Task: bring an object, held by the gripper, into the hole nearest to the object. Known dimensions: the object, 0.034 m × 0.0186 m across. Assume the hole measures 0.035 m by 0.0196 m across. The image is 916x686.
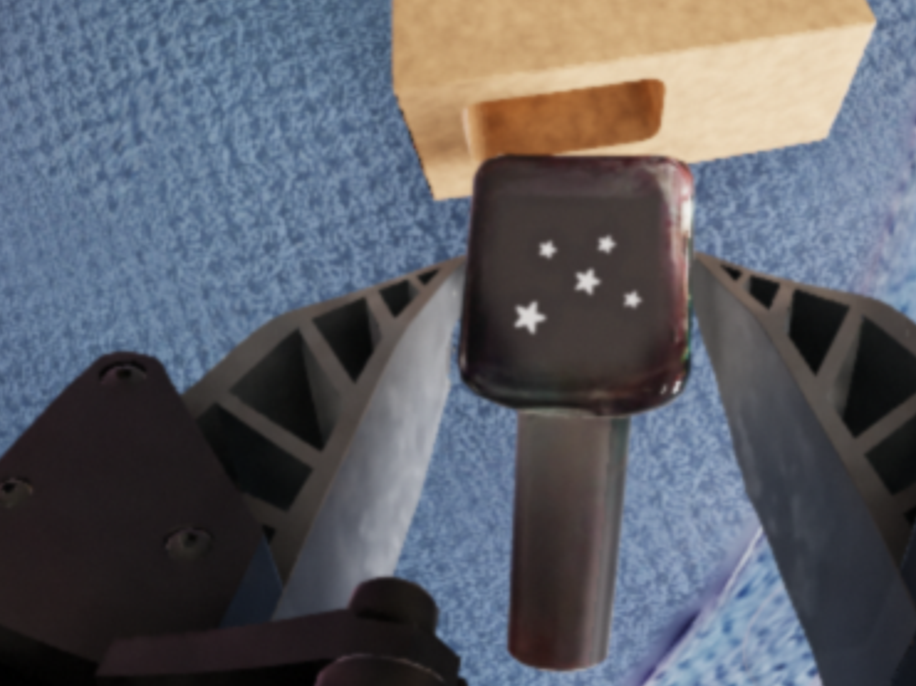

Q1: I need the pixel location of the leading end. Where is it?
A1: (587,170)
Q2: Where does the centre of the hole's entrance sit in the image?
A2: (565,123)
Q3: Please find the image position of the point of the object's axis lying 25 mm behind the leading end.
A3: (579,326)
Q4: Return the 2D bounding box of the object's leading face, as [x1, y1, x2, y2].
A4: [474, 153, 690, 184]
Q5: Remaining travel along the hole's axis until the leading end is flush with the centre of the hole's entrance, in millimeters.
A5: 12.4 mm
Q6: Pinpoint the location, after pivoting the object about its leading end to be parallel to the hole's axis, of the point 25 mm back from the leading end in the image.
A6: (615,316)
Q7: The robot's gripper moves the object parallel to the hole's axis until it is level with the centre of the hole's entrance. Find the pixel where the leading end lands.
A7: (575,108)
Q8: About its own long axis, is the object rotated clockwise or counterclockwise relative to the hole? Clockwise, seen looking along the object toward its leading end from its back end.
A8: counterclockwise
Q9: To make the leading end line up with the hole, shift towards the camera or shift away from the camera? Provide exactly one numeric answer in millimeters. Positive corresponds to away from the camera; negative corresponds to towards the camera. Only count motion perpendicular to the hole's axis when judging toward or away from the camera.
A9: +4.2
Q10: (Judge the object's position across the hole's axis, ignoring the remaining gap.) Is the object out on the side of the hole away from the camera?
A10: No
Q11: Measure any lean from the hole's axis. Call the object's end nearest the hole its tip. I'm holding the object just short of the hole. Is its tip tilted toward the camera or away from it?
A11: Toward the camera.
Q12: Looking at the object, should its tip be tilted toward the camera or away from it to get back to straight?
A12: away
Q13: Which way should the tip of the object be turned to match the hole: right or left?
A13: Left
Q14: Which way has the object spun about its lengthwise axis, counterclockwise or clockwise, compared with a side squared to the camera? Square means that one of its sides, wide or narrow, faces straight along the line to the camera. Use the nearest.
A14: counterclockwise
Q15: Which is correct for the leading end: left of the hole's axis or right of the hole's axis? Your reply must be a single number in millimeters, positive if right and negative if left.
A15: +2.2
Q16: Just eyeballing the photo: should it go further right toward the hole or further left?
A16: It should go further left.
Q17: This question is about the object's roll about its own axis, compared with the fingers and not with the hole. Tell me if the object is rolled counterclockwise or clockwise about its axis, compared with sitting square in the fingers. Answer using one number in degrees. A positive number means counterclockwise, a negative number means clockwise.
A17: +8
